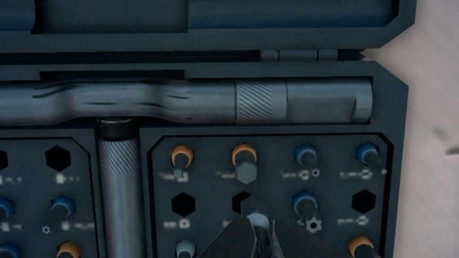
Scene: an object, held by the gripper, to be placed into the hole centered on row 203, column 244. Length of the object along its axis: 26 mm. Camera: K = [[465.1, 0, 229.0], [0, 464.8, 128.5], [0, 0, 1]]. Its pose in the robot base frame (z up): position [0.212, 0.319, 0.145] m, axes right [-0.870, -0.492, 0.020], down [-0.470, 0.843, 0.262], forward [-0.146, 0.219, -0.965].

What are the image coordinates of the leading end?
(253, 207)
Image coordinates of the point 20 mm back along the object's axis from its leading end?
(259, 248)
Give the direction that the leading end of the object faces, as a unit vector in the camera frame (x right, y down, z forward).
[-0.02, -0.27, 0.96]
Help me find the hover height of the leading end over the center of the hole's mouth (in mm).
19.2 mm
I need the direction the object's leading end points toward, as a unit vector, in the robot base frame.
[0.01, -0.01, -1.00]
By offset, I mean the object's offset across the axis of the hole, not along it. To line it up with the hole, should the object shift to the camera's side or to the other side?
the other side
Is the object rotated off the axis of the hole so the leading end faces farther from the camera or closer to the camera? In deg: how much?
Closer, 1°
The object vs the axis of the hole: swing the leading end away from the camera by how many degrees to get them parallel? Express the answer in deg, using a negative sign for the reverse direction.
+1
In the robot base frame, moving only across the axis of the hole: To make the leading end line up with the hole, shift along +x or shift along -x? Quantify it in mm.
-x, 2.7 mm
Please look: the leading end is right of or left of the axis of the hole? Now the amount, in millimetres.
Right, 2.4 mm
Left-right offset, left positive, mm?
-2.4 mm
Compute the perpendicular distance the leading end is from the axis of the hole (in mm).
7.8 mm
